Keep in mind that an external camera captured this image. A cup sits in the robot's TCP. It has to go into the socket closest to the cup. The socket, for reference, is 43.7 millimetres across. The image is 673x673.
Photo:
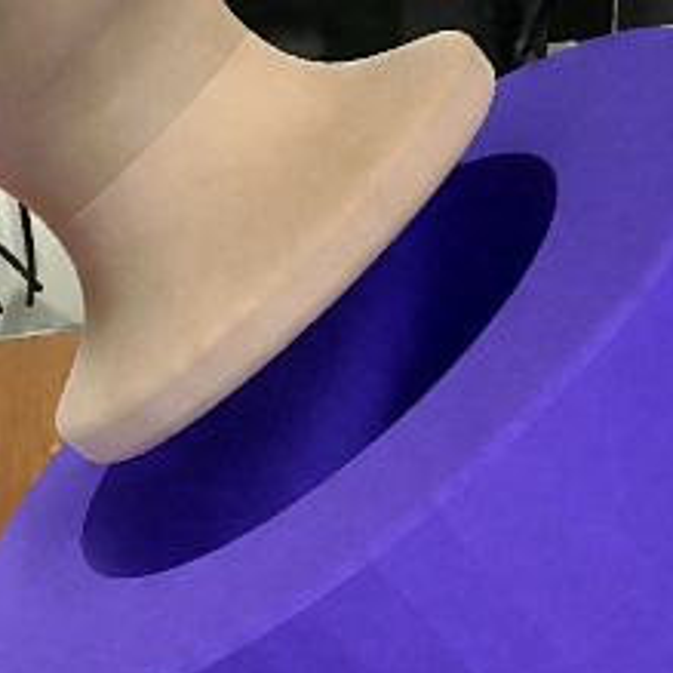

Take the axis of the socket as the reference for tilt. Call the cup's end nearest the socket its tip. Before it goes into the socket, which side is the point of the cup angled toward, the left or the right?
It's angled toward the right.

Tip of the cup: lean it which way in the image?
Left

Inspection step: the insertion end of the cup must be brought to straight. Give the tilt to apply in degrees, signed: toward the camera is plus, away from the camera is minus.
-6°

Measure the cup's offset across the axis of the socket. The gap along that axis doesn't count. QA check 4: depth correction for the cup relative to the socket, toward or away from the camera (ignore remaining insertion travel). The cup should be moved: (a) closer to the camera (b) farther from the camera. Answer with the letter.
a

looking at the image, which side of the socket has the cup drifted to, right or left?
right
